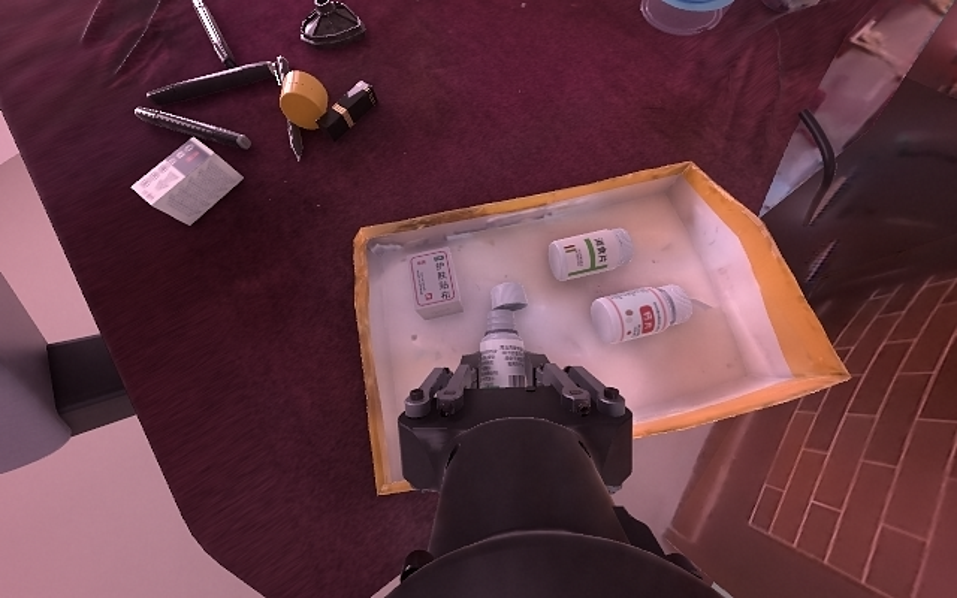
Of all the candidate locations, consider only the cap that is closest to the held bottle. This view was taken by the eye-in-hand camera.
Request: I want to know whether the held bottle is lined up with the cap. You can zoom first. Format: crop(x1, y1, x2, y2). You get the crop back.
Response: crop(420, 270, 570, 420)
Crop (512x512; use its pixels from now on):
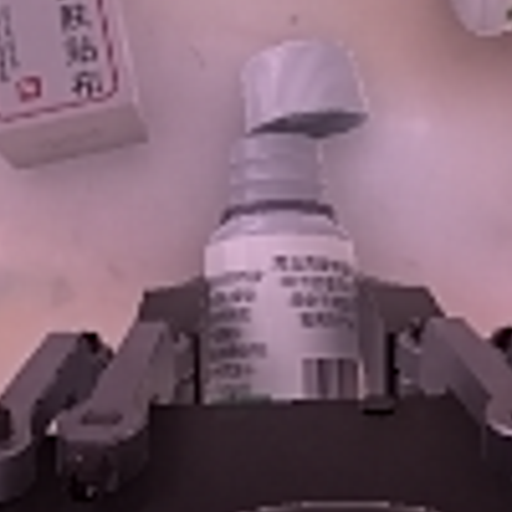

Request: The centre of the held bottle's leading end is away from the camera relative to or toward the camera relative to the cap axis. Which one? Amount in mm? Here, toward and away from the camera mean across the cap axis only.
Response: Unclear from this view: probably between 0.0 mm and 20.0 mm away. A closer look or another angle would help.

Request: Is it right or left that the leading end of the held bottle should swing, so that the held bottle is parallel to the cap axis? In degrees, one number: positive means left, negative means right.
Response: 7

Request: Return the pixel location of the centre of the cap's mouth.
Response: (308, 126)

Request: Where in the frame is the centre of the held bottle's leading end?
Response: (275, 147)

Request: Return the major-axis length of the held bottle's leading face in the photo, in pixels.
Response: 91 px

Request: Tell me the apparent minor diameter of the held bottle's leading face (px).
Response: 28 px

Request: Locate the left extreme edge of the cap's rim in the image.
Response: (254, 135)

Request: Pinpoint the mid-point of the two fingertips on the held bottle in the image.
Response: (278, 284)

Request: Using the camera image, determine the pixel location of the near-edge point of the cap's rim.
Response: (307, 112)

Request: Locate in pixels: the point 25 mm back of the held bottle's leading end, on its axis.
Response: (279, 252)

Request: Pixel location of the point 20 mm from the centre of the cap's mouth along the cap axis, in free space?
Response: (323, 210)

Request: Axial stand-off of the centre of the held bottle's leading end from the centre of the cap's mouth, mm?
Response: 3.1 mm

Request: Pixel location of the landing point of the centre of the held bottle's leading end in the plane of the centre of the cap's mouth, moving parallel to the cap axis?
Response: (273, 135)
